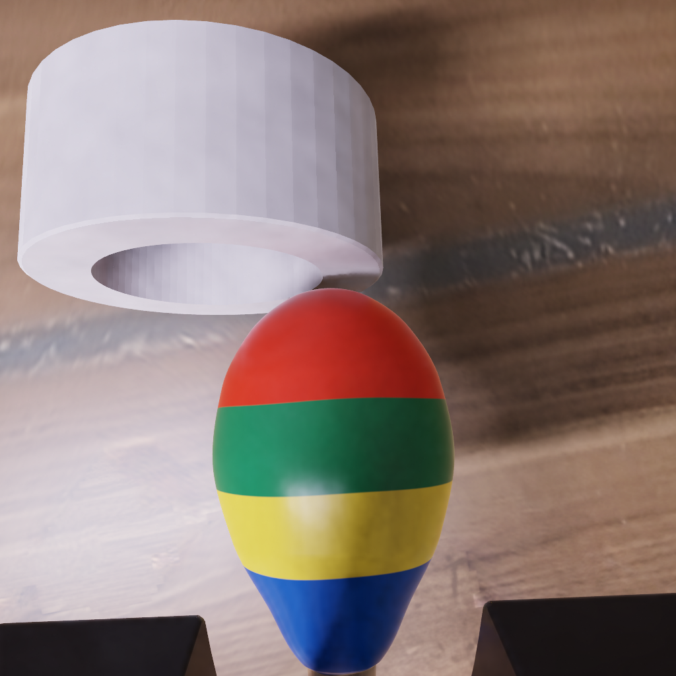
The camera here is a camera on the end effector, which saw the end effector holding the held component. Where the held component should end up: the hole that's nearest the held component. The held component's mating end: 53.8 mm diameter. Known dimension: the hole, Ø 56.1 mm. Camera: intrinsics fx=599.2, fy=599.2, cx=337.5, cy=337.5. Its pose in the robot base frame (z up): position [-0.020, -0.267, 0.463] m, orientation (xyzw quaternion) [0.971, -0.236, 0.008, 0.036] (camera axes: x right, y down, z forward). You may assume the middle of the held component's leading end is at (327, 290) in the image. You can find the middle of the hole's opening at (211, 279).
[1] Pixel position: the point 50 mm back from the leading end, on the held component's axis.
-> (335, 494)
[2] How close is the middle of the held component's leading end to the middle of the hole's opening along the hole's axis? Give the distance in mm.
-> 4 mm
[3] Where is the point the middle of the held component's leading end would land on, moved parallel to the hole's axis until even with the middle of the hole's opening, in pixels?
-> (326, 276)
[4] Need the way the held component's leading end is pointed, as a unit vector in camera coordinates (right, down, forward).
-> [-0.04, -0.98, 0.17]
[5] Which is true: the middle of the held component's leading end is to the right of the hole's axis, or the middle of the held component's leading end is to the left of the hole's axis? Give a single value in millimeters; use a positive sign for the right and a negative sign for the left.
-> 29
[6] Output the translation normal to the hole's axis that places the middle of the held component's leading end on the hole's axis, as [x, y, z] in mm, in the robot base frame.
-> [-26.2, 12.6, -0.1]
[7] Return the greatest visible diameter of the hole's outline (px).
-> 231 px
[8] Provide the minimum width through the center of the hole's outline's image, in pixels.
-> 62 px
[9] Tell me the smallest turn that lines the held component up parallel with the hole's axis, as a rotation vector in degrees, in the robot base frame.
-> [0, 0, -1]
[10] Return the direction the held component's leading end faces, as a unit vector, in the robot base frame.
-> [0.41, 0.88, -0.24]
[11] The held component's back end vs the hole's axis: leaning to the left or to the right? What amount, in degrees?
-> Right, 1°
